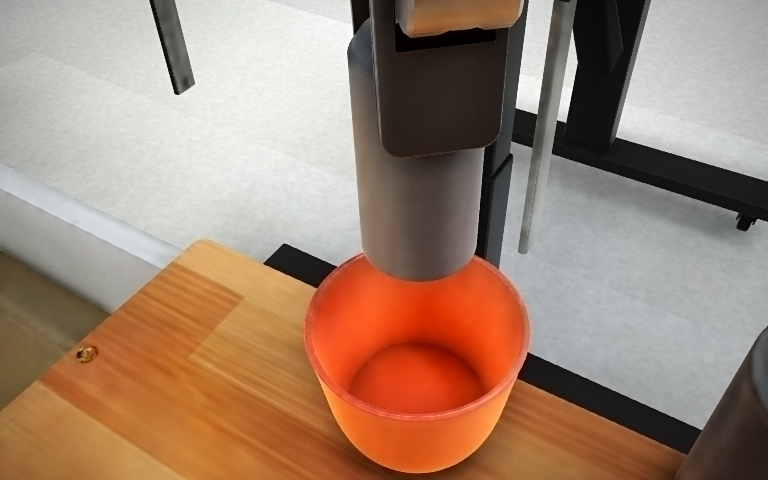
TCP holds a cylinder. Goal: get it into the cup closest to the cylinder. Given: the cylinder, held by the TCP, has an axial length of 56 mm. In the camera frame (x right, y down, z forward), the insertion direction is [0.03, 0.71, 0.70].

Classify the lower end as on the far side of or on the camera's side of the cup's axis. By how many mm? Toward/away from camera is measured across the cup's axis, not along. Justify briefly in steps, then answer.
Lower end at x=418, y=241, cup at x=416, y=319
Gap along the axis ≈ 20.3 mm
Pushed straight in, it lands at x=418, y=295
Its miss has a component of 24.0 px away from the camera
Scale that way ≈ 2.94 px/mm
Offset = 24.0 / 2.94 = 8.2 mm
=> Far side, 8.2 mm
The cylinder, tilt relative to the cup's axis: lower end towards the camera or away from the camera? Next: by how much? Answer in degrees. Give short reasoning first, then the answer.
If it were straight, the cylinder would be seen about 45° from end-on
It's seen about 46° from end-on
Its top leans 46 - 45 = 1° away from the camera, so its lower end points towards the camera
=> Towards, 1°
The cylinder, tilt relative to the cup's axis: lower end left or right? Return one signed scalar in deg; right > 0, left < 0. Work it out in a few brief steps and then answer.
Lower end at x=418, y=241
20 mm back along its center line: x=419, y=177
If it were straight, that would be at x=419, y=178
The difference has a component of 0.1 px left
At about 4.46 px/mm, that's 0.1 / 4.46 = 0.0 mm
Its top leans asin(0.0 / 20) = 0° that way
=> 0
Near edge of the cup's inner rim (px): x=415, y=413
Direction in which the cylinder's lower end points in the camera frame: [0.04, 0.72, 0.69]
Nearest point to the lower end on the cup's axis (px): x=416, y=265
